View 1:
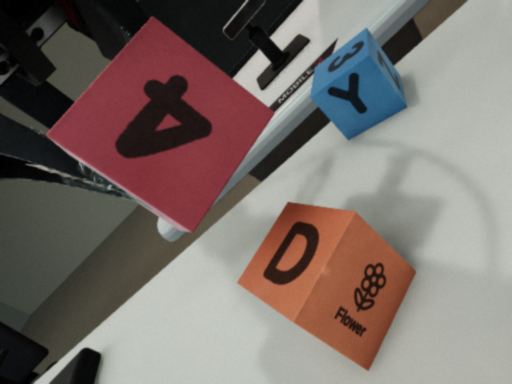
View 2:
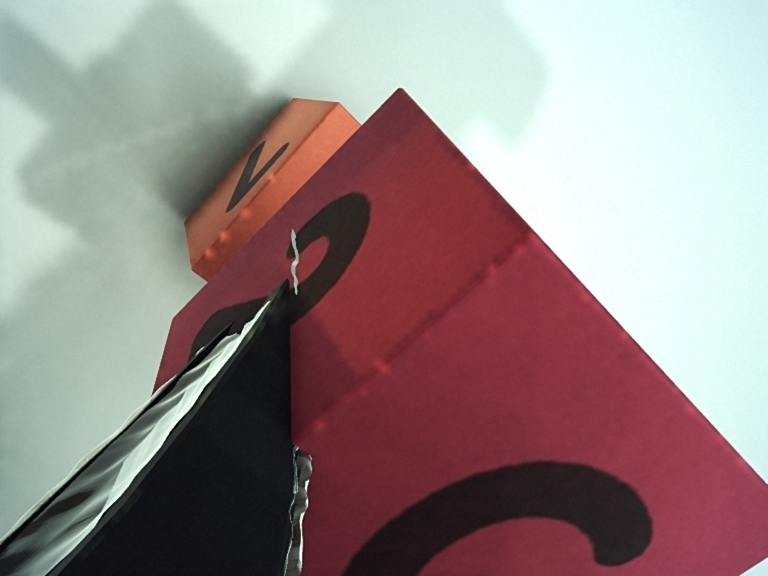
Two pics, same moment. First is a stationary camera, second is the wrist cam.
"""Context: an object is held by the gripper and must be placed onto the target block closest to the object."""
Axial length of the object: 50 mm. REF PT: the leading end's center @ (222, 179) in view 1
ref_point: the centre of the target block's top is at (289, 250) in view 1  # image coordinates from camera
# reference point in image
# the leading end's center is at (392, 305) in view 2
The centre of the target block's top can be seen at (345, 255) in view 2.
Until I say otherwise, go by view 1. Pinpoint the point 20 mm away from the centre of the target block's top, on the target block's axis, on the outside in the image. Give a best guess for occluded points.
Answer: (259, 226)
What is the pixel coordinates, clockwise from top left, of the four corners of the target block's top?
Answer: (287, 201), (356, 210), (292, 323), (235, 283)
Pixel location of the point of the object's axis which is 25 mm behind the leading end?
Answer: (169, 142)
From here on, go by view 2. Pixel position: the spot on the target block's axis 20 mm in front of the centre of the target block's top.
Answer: (370, 280)
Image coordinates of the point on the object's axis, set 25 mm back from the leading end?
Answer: (424, 402)
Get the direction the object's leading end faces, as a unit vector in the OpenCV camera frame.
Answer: [-0.16, -0.48, 0.86]
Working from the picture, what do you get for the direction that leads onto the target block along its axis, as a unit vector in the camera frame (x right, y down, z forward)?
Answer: [-0.33, -0.30, 0.90]
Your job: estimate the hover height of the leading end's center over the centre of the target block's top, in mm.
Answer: 45.7
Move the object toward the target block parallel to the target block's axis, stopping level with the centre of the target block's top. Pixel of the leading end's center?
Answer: (326, 241)
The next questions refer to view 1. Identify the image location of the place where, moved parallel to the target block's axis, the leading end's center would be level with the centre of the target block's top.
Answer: (295, 239)
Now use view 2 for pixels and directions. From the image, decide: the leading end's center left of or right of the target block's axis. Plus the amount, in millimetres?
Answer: 4.5 mm left
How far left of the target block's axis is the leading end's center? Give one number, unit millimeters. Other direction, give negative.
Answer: 4.5
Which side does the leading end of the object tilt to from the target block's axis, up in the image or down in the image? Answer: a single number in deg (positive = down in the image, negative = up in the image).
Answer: -11
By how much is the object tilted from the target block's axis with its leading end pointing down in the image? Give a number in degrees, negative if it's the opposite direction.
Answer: -11
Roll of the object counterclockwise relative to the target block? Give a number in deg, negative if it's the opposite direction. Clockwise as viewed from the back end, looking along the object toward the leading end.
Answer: 1
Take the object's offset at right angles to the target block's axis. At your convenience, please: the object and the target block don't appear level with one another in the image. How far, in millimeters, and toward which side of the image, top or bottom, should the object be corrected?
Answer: Toward the bottom, 3.8 mm
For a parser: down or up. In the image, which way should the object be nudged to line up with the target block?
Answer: down
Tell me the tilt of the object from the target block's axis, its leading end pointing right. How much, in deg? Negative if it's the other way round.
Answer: 10
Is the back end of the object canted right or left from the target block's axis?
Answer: left
